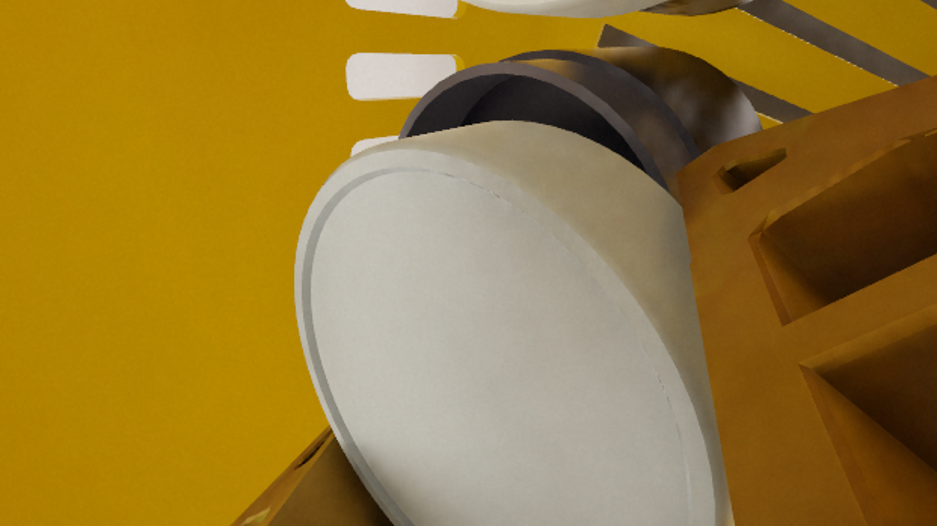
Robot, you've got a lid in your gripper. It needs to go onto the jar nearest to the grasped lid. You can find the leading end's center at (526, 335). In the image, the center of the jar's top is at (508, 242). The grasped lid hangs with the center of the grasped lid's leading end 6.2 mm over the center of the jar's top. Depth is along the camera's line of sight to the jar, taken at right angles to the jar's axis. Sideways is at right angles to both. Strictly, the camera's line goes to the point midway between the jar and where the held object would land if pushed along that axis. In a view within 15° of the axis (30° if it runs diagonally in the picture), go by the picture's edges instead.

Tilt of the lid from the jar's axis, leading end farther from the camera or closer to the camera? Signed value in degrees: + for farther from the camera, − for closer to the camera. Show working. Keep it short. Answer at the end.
If it were straight, the lid would be seen about 46° from end-on
It's seen about 46° from end-on
Its rear end leans 46 - 46 = 0°
So: 0
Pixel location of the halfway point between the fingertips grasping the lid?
(530, 313)
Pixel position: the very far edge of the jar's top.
(424, 311)
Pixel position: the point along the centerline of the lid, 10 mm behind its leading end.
(475, 378)
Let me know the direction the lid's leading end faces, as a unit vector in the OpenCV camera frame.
[0.57, -0.25, 0.78]
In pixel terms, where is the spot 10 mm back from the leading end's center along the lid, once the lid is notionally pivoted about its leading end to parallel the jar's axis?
(476, 378)
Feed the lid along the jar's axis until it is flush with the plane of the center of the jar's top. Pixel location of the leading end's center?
(551, 313)
